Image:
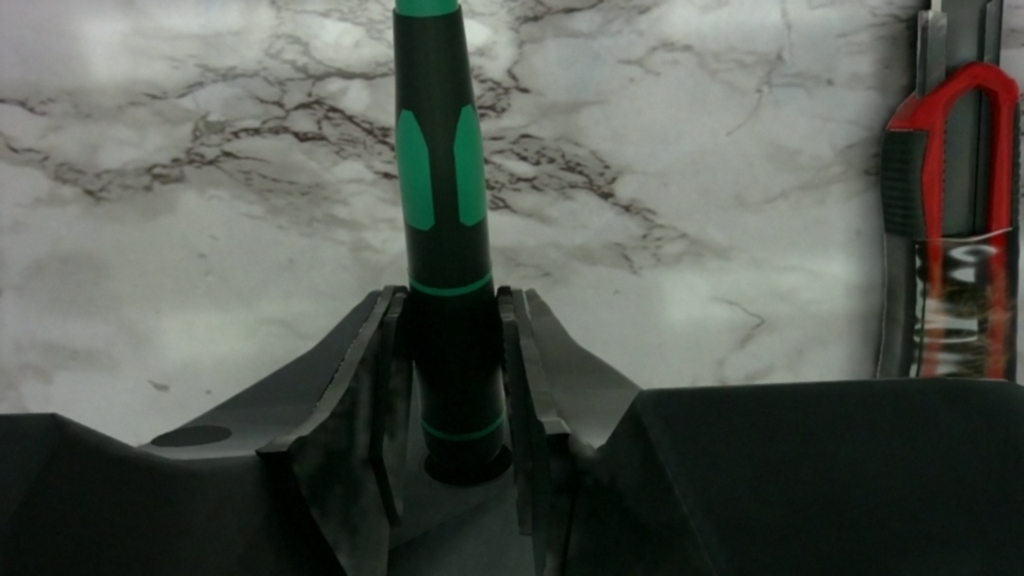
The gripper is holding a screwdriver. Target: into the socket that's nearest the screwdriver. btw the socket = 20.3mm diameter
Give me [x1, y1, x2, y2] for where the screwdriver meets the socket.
[260, 170, 620, 530]
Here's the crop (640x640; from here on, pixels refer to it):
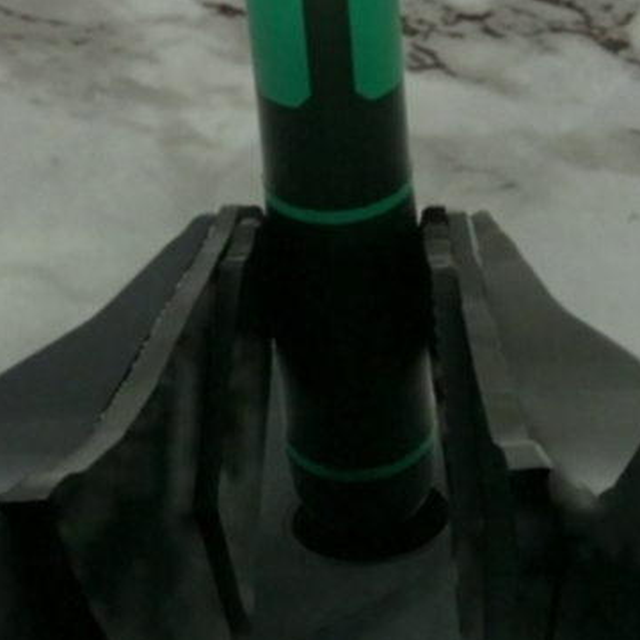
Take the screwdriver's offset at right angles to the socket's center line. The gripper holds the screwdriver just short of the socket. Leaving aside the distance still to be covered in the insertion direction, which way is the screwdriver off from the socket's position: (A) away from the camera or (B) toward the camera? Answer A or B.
A
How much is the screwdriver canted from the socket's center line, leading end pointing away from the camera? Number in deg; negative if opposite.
17
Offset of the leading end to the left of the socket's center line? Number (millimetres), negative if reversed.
0.3
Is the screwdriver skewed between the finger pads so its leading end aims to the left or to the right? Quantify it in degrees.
0 degrees
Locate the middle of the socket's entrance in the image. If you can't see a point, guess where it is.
(370, 516)
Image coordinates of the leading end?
(365, 488)
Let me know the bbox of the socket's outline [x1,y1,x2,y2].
[290, 476, 449, 561]
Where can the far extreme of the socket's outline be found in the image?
(367, 476)
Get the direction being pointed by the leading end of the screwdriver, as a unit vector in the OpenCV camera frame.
[0.03, 0.82, 0.57]
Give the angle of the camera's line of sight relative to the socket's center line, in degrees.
59
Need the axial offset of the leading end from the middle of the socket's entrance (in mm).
2.2
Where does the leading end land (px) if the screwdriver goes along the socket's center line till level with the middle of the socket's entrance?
(367, 503)
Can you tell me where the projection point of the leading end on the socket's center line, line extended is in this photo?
(369, 500)
